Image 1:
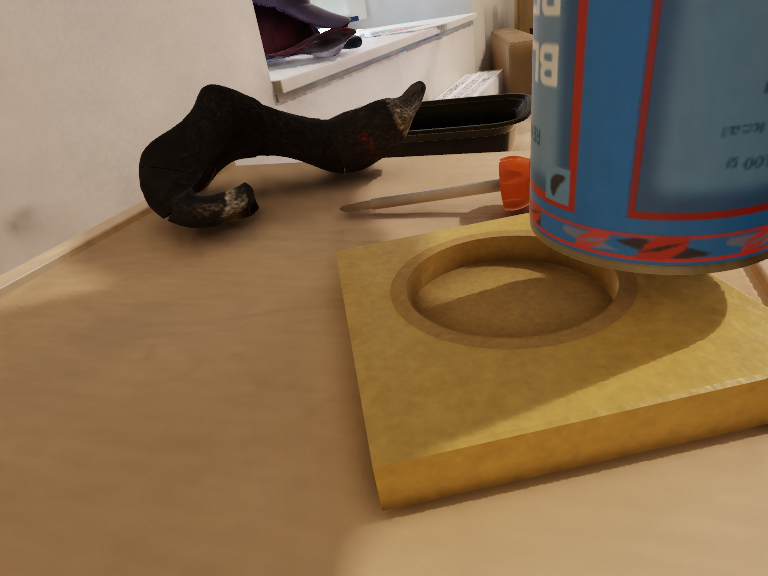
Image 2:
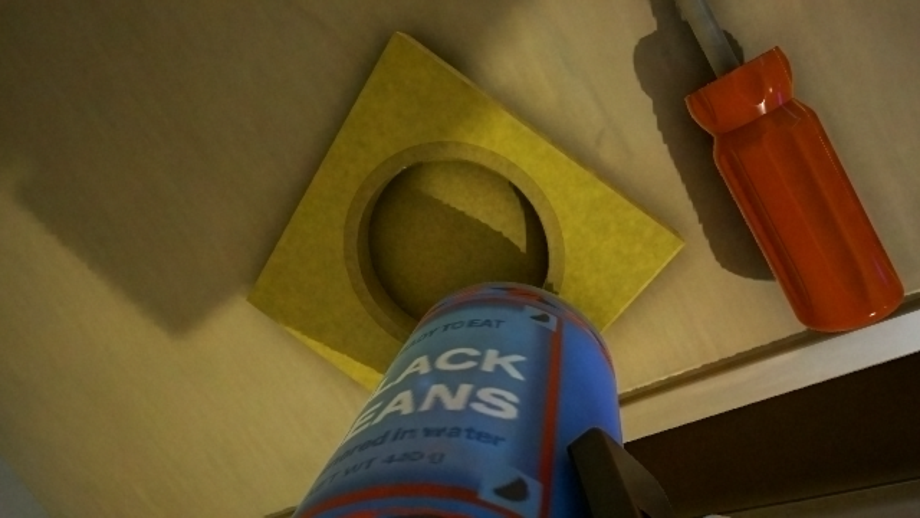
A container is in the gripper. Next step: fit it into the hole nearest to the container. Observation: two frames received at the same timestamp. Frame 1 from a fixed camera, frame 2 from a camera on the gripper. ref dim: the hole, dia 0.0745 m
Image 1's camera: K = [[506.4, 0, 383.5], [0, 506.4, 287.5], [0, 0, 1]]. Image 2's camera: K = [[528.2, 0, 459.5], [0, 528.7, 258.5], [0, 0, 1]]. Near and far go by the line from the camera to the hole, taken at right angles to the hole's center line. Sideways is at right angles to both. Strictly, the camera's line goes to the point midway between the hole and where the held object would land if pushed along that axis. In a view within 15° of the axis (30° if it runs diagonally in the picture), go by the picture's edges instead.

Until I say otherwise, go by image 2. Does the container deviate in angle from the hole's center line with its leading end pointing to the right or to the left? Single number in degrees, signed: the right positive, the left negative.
-1
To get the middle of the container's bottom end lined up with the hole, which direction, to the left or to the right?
Left
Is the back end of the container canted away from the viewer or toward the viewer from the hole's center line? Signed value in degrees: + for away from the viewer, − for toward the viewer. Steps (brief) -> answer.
Leading end at x=507, y=378
50 mm back along its center line: x=482, y=477
If it were straight, that would be at x=482, y=473
The difference has a component of 3.1 px away from the viewer
At about 3.03 px/mm, that's 3.1 / 3.03 = 1.0 mm
Its back end leans asin(1.0 / 50) = 1° that way, so its leading end points toward the viewer
Answer: 1
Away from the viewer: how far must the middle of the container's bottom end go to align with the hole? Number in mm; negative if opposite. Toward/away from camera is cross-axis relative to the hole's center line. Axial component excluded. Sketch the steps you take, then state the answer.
Image 2: leading end at x=507, y=378, hole at x=449, y=257
Image 1: leading end at x=647, y=220, hole at x=506, y=278
Let g be the gap along the axis, d the offset away from image 2's camera, and s the offset to the right in image 2
s ≈ 37.8 mm
In image 2 it looks 20.7 mm out along the axis: 0.38 g + 0.9 d - 0.23 s = 20.7
In image 1 it looks 17.4 mm out along the axis: 0.87 g - 0.41 d + 0.26 s = 17.4
Solving: g = 20.1 mm, d = 24.2 mm
Answer: -24.2
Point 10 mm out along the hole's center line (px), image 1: x=506, y=253
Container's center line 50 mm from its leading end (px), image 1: x=671, y=52
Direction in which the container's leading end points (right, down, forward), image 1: [0.13, 0.86, 0.50]
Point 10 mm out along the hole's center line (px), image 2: x=442, y=265
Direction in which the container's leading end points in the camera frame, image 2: [0.21, -0.32, 0.92]
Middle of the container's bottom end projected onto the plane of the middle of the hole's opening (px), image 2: x=514, y=351
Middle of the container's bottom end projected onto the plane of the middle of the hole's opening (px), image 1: x=641, y=274
